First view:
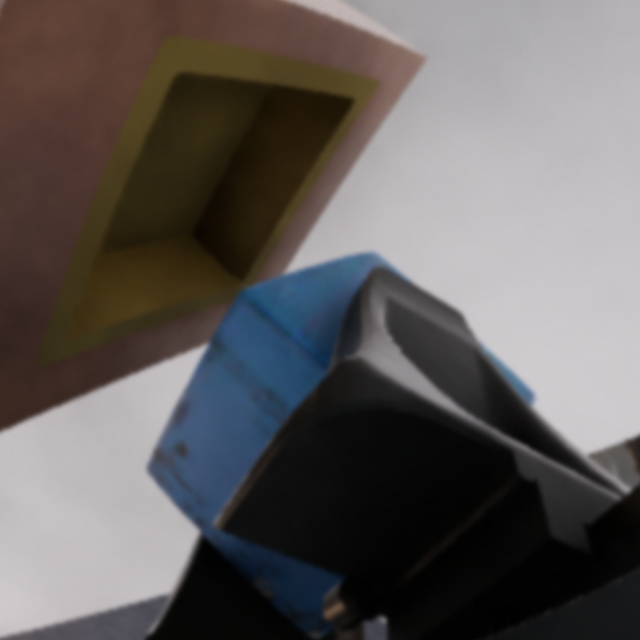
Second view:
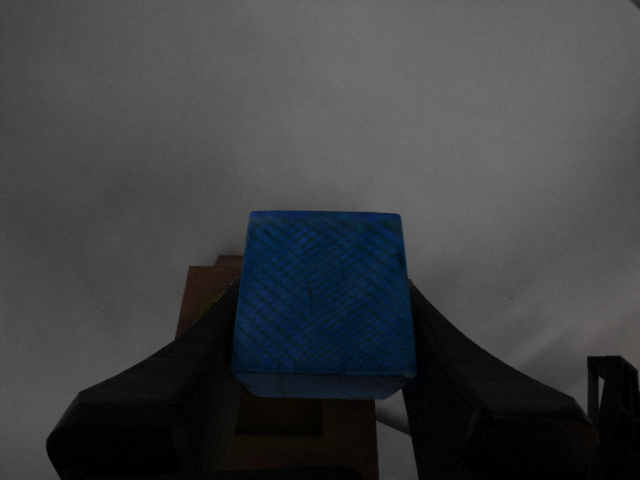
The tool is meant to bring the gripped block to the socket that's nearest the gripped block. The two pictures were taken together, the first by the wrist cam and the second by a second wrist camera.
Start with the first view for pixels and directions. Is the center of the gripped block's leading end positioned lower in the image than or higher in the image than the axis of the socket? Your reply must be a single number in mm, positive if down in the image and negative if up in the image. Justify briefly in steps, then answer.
Leading end at (260, 352), socket at (217, 205)
Gap along the axis ≈ 20.1 mm
Pushed straight in, it lands at (198, 292)
Its miss has a component of 76.3 px down in the image
Scale that way ≈ 4.91 px/mm
Offset = 76.3 / 4.91 = 15.5 mm
=> 15.5

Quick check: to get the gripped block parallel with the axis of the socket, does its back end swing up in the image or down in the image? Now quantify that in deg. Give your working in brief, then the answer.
Leading end at (260, 352)
10 mm back along its center line: (294, 384)
If it were straight, that would be at (293, 385)
The difference has a component of 1.1 px up in the image
At about 4.8 px/mm, that's 1.1 / 4.8 = 0.2 mm
Its back end leans asin(0.2 / 10) = 1° that way, so its leading end points down in the image
=> 1° down

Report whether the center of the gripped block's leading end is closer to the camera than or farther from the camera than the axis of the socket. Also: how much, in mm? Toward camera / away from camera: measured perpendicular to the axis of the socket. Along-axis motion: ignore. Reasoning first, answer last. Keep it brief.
The first view: leading end at (260, 352), socket at (217, 205)
The second view: leading end at (322, 331), socket at (263, 365)
Let g be the gap along the axis, d the offset away from the first view's camera, and s the offset downward in the first view
s ≈ 15.5 mm
In the first view it looks 27.4 mm out along the axis: 0.88 g + 0.47 d - 0.03 s = 27.4
In the second view it looks 26.3 mm across the axis (right is positive): 0.9 d + 0.43 s = 26.3
Solving: g = 20.0 mm, d = 21.8 mm
=> 21.8 mm farther

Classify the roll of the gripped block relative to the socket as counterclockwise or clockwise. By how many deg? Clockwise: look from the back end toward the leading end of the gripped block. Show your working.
Across its leading end, its midline runs from (215, 427) to (317, 262)
Matched to the socket, that would run from (215, 427) to (317, 262)
So it's rolled about 0°
=> 0°

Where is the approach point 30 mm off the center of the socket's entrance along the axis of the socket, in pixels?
(330, 307)

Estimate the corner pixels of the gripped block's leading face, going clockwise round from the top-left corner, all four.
(237, 284), (373, 247), (274, 393), (141, 471)

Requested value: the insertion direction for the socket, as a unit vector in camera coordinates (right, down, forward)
[-0.71, -0.69, 0.13]

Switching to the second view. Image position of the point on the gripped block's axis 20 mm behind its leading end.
(322, 315)

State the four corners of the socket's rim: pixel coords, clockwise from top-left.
(212, 304), (324, 307), (323, 436), (191, 434)

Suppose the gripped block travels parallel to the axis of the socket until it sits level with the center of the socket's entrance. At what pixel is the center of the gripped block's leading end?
(320, 343)
